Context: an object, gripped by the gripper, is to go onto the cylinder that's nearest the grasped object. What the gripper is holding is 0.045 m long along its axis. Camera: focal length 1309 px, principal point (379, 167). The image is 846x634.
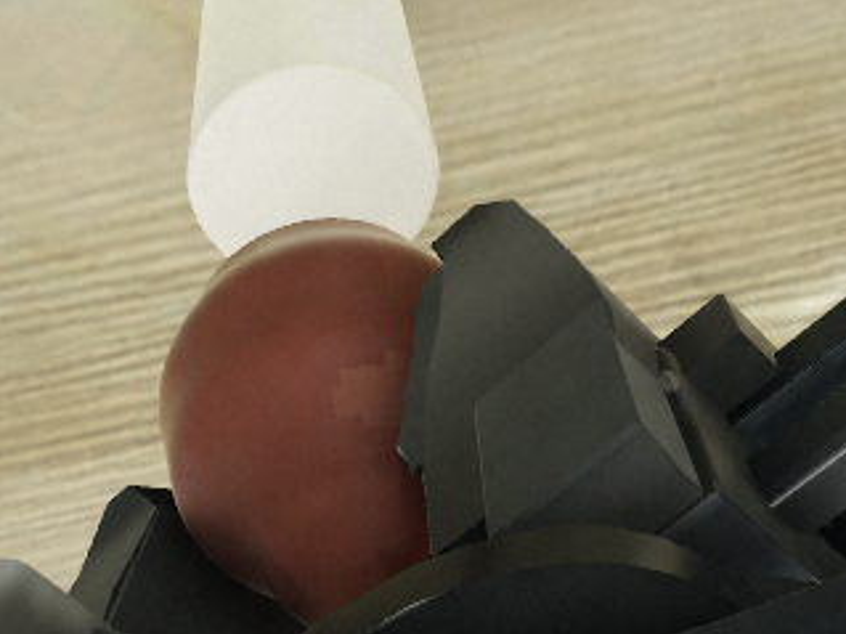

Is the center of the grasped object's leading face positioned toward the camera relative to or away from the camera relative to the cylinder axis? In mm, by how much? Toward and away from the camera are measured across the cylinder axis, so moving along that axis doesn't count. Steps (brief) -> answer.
Leading end at (321, 326), cylinder at (314, 184)
Gap along the axis ≈ 27.1 mm
Pushed straight on, it lands at (311, 187)
Its miss has a component of 3.5 px away from the camera
Scale that way ≈ 7.43 px/mm
Offset = 3.5 / 7.43 = 0.5 mm
Final answer: Away, 0.5 mm
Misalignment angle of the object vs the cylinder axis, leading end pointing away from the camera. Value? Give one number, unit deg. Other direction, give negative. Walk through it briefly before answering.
If it were straight, the object would be seen about 36° from end-on
It's seen about 38° from end-on
Its back end leans 38 - 36 = 2° away from the camera, so its leading end points toward the camera
Final answer: -2
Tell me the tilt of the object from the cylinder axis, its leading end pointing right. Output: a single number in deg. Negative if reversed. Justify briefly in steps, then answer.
Leading end at (321, 326)
30 mm back along its center line: (373, 554)
If it were straight, that would be at (337, 554)
The difference has a component of 35.5 px right
At about 12.72 px/mm, that's 35.5 / 12.72 = 2.8 mm
Its back end leans asin(2.8 / 30) = 5° that way, so its leading end points left
Final answer: -5
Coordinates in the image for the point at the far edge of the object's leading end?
(328, 427)
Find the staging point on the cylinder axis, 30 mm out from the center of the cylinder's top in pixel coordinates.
(326, 340)
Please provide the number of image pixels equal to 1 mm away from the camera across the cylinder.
7.4
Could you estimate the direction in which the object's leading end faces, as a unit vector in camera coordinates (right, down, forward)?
[-0.17, -0.49, 0.85]
